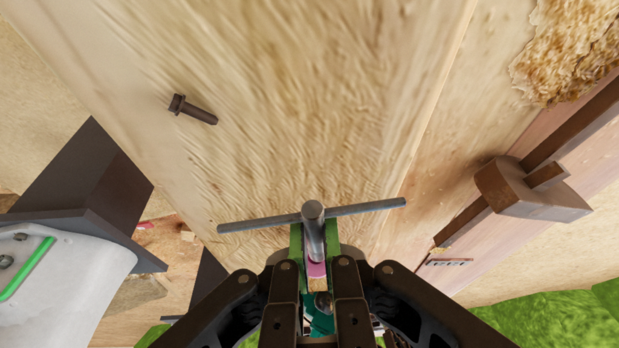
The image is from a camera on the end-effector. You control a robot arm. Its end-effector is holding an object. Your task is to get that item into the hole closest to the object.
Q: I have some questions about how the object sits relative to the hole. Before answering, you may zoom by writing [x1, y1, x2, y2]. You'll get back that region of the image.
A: [270, 200, 370, 300]
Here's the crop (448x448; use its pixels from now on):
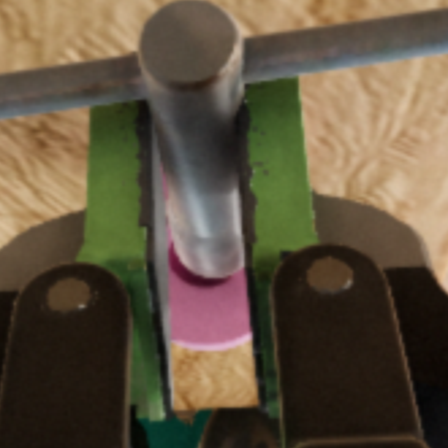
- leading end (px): (214, 237)
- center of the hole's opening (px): (205, 243)
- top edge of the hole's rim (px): (204, 199)
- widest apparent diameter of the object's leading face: 83 px
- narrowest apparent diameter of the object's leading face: 82 px
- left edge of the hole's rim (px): (163, 243)
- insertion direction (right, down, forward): [0.04, 0.41, 0.91]
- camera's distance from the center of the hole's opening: 21.5 cm
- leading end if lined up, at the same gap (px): (204, 237)
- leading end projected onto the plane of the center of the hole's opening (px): (214, 243)
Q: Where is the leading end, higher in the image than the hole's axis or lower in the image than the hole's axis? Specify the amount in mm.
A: 0.0 mm
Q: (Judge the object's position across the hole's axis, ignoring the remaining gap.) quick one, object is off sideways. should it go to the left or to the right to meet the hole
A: to the left
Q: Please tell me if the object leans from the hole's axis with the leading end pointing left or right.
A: right
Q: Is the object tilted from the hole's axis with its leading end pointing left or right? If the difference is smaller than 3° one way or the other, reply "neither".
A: neither
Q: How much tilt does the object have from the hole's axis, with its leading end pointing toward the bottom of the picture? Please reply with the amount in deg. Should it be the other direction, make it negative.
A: 11
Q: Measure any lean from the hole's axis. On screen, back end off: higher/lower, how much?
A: Higher, 11°
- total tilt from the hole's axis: 11°
